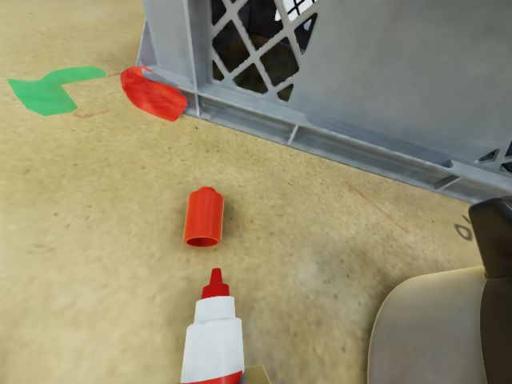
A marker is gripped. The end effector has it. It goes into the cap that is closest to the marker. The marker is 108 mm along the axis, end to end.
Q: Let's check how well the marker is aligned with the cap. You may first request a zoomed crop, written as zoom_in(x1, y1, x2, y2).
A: zoom_in(100, 114, 370, 384)
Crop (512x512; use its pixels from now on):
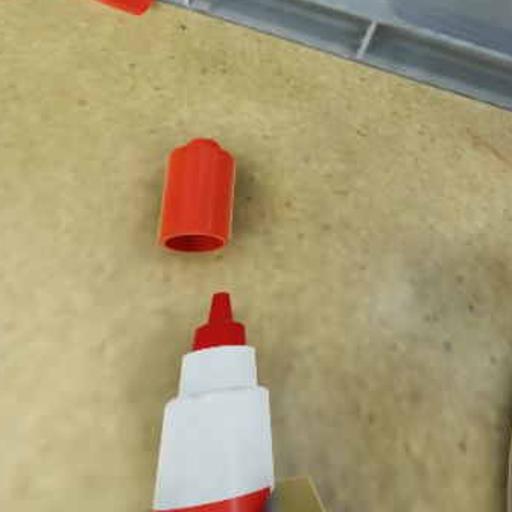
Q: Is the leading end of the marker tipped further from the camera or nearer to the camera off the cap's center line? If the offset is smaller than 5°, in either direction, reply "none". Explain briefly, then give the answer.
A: If it were straight, the marker would be seen about 81° from end-on
It's seen about 72° from end-on
Its tail end leans 81 - 72 = 9° nearer to the camera, so its leading end points further from the camera
Answer: further
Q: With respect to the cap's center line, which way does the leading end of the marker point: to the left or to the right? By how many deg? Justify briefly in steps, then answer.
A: Leading end at [221, 295]
20 mm back along its center line: [217, 428]
If it were straight, that would be at [215, 427]
The difference has a component of 1.7 px to the right
At about 6.49 px/mm, that's 1.7 / 6.49 = 0.3 mm
Its tail end leans asin(0.3 / 20) = 1° that way, so its leading end points to the left
Answer: 1° left
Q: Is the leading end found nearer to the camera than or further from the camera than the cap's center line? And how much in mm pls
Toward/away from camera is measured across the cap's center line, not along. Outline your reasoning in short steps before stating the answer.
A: Leading end at [221, 295], cap at [194, 243]
Gap along the axis ≈ 12.8 mm
Pushed straight in, it lands at [224, 232]
Its miss has a component of 11.5 px nearer to the camera
Scale that way ≈ 1.4 px/mm
Offset = 11.5 / 1.4 = 8.2 mm
Answer: 8.2 mm nearer
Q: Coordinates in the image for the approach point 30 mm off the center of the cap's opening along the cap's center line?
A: [179, 405]
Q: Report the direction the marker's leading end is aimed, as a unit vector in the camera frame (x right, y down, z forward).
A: [-0.13, -0.74, 0.66]
